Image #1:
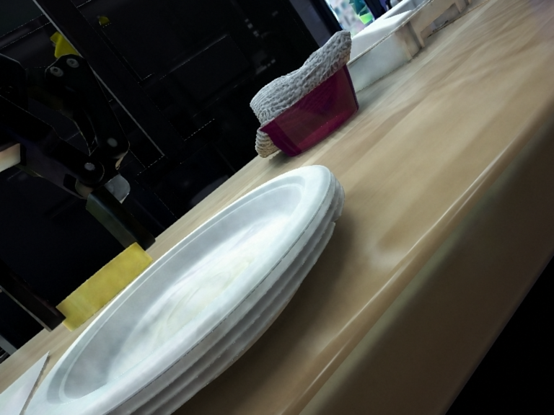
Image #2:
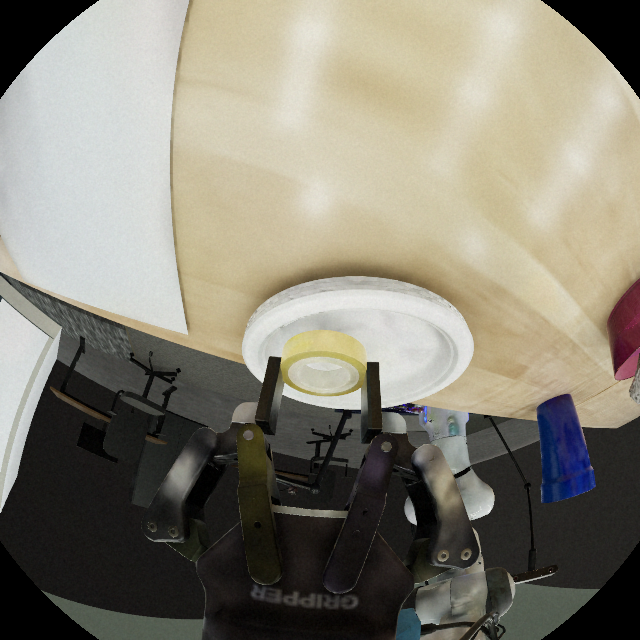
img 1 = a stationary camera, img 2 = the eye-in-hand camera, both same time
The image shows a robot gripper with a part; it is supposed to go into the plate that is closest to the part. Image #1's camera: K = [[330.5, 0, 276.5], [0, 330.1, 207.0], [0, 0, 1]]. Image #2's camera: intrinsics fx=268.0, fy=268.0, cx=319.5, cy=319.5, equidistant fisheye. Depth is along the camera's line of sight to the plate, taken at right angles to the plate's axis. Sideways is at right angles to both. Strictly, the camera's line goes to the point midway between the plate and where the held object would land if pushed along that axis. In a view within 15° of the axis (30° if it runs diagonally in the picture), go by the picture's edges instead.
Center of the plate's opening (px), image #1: (187, 264)
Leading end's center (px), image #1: (115, 293)
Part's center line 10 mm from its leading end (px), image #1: (100, 278)
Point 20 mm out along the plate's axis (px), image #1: (157, 231)
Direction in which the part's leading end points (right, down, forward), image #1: [0.64, 0.75, 0.16]
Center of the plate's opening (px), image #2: (359, 372)
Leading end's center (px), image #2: (324, 356)
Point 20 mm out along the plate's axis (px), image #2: (358, 401)
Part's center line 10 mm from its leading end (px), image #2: (323, 372)
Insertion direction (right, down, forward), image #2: [0.08, -0.79, 0.61]
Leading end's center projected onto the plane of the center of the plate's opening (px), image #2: (325, 344)
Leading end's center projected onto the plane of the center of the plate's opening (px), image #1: (127, 305)
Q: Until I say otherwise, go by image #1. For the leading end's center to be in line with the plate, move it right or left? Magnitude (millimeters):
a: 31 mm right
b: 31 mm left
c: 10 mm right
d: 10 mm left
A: a
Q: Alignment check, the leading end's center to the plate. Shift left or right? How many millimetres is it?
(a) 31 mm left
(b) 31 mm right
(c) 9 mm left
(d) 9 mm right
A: b
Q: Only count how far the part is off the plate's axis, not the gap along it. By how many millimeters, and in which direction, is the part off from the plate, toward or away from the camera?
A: 25 mm away from the camera
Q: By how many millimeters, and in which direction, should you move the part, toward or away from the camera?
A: 25 mm toward the camera
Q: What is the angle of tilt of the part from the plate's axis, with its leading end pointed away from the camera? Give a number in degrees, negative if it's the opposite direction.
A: -5
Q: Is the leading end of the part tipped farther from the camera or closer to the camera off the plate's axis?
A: Closer
